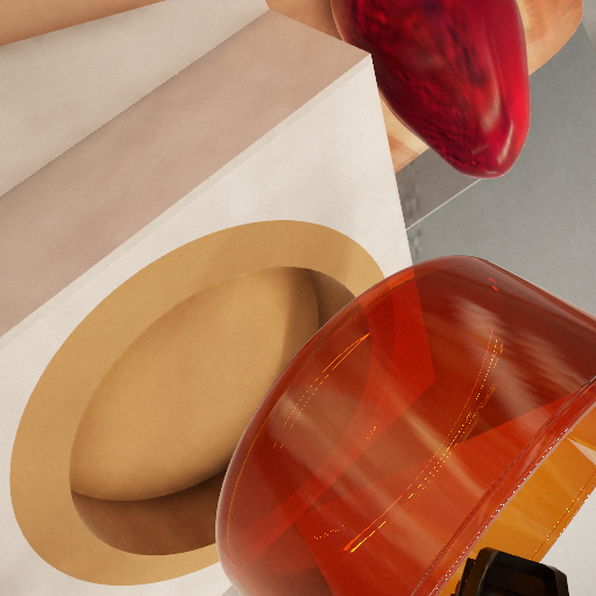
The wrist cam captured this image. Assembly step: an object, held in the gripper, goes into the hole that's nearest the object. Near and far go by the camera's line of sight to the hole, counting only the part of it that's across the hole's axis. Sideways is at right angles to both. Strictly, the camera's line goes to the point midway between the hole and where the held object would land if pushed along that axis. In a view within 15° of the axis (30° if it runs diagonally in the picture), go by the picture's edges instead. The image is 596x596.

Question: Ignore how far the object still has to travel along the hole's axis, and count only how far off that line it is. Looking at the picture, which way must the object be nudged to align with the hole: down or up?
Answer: Down

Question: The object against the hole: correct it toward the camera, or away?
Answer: away
